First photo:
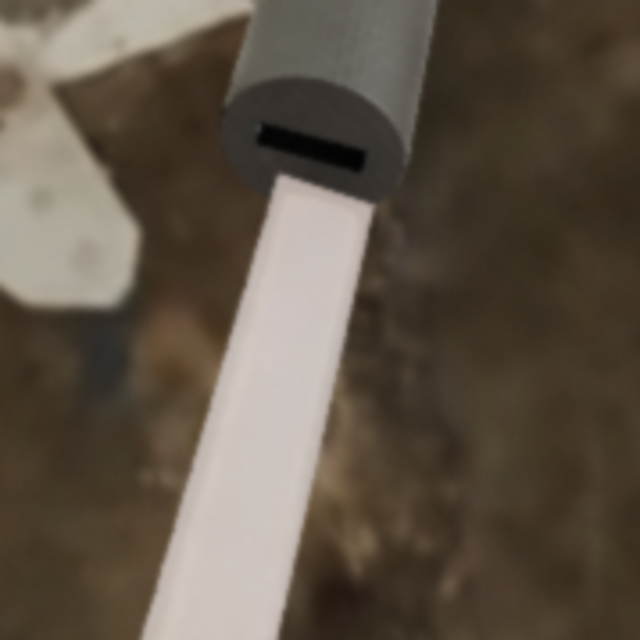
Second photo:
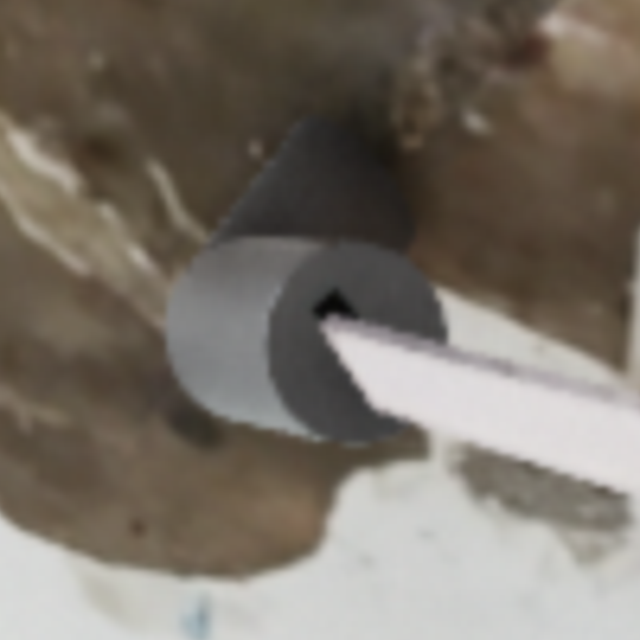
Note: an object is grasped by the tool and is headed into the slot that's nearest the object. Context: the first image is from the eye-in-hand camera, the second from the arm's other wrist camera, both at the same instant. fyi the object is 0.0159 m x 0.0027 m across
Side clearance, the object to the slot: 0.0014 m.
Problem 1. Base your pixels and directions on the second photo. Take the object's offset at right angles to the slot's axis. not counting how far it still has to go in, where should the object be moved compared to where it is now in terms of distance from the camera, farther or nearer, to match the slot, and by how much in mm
farther, 7.8 mm
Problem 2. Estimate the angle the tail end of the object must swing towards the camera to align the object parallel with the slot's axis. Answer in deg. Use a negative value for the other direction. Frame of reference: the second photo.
-1.7
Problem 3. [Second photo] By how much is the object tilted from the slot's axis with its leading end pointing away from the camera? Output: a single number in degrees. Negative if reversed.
+1.7
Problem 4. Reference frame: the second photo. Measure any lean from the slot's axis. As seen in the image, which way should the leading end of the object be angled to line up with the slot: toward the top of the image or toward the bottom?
bottom
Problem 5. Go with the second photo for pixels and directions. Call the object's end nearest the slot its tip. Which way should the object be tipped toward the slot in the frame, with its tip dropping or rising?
dropping
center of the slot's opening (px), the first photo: (311, 147)
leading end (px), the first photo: (324, 195)
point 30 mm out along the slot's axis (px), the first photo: (279, 278)
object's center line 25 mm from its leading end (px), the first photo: (295, 305)
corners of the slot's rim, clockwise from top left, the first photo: (261, 122), (367, 151), (361, 173), (256, 144)
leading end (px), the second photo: (353, 361)
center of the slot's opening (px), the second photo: (358, 343)
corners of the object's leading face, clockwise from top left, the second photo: (318, 324), (332, 314), (388, 397), (375, 408)
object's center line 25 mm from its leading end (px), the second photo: (416, 380)
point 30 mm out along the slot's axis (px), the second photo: (437, 353)
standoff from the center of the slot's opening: 17.1 mm
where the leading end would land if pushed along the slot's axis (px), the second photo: (311, 355)
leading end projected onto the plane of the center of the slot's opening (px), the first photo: (340, 123)
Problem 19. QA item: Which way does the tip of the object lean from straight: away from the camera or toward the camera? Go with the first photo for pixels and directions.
The tip leans 3.7° away from the camera.
